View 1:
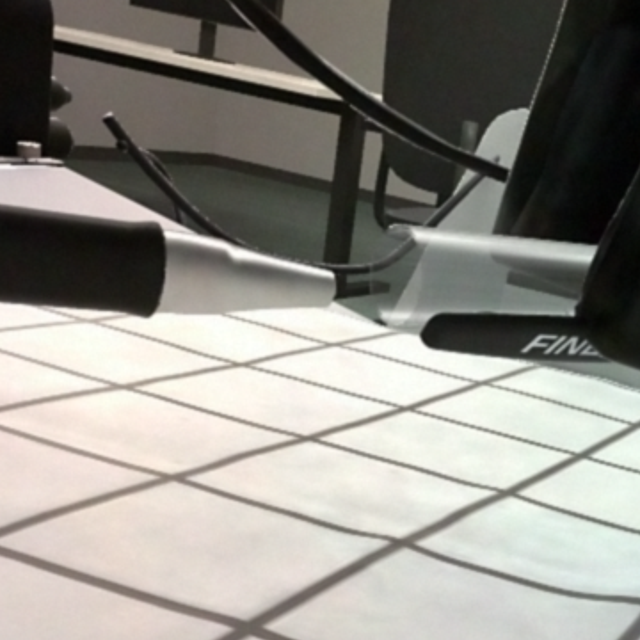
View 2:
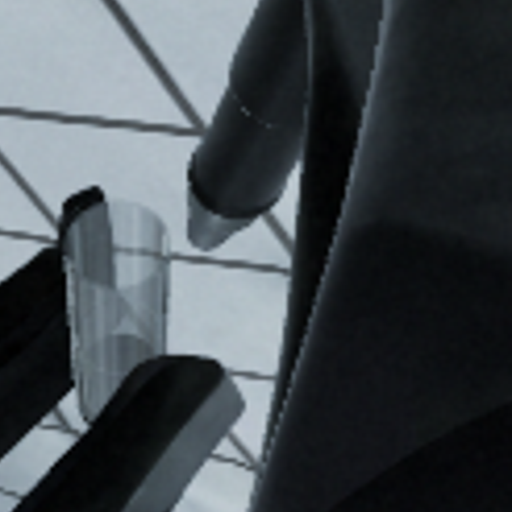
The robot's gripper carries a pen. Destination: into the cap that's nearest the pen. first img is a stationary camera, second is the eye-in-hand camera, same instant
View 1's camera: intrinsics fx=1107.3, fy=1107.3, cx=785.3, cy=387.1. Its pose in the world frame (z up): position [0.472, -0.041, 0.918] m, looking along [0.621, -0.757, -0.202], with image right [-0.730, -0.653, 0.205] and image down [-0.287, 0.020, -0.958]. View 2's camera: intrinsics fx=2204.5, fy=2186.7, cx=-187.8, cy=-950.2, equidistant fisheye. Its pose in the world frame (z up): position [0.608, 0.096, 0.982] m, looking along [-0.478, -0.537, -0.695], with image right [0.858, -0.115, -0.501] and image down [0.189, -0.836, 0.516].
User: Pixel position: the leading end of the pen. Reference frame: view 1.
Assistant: [331, 289]

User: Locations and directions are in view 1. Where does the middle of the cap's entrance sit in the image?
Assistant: [395, 276]

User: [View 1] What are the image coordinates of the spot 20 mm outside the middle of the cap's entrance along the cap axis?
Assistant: [169, 260]

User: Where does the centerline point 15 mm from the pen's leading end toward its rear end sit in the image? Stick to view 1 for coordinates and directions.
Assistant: [158, 270]

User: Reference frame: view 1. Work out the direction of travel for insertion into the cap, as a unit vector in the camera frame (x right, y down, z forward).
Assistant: [0.65, -0.01, 0.76]

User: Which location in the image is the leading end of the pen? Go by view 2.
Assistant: [205, 234]

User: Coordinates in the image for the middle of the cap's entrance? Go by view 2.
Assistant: [117, 244]

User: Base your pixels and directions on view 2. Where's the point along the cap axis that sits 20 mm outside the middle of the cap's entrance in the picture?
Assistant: [114, 148]

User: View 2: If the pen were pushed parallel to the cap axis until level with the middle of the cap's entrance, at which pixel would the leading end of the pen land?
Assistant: [204, 244]

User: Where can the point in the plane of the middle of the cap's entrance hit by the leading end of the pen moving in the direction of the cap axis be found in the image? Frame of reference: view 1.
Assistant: [353, 290]

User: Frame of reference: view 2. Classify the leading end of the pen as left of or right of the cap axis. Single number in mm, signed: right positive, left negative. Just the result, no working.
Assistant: 8

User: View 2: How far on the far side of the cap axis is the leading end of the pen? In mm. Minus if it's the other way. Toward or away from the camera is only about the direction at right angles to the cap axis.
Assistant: 0

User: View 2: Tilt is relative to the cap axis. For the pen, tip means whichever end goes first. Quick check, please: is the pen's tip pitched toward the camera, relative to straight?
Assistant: No

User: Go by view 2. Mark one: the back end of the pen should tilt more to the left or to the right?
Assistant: left

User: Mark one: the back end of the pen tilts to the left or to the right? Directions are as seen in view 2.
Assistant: right
